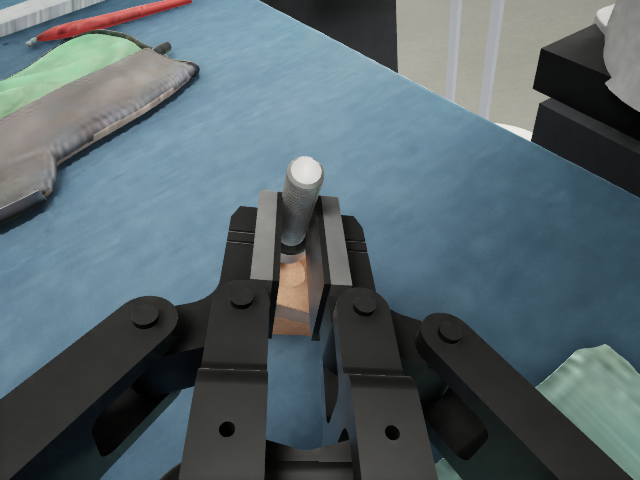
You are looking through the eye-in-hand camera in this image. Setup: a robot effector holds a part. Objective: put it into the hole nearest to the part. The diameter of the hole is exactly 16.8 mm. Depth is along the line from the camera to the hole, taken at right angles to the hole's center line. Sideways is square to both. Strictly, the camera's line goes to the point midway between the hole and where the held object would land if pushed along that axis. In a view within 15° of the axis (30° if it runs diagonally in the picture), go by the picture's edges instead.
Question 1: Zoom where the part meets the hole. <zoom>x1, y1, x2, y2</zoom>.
<zoom>190, 110, 380, 300</zoom>
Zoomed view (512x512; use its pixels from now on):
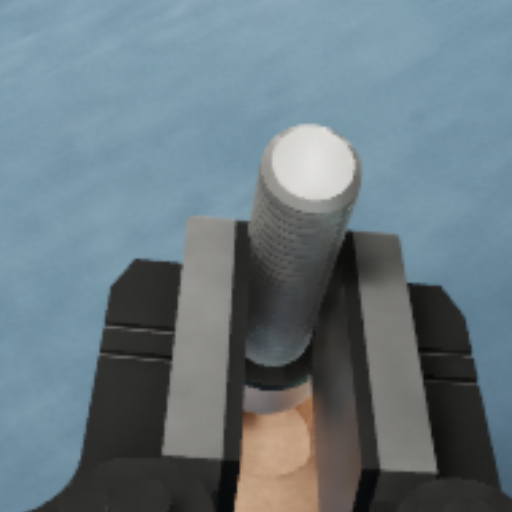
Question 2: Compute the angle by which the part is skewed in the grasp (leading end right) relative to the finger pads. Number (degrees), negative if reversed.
0.0
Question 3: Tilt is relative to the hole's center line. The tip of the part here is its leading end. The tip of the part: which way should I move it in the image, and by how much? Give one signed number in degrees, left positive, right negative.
3.2°
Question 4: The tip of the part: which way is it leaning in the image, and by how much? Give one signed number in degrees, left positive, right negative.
-3.2°
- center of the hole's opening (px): [267, 419]
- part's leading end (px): [263, 359]
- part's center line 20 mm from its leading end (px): [279, 295]
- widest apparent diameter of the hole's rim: 116 px
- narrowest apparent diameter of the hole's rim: 109 px
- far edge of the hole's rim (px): [289, 370]
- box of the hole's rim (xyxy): [209, 365, 324, 475]
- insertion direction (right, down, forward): [-0.21, 0.36, 0.91]
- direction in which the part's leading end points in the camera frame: [-0.16, 0.38, 0.91]
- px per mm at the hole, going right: 6.8
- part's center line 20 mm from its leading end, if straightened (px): [289, 297]
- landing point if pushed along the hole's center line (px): [242, 410]
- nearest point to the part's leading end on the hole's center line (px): [291, 370]
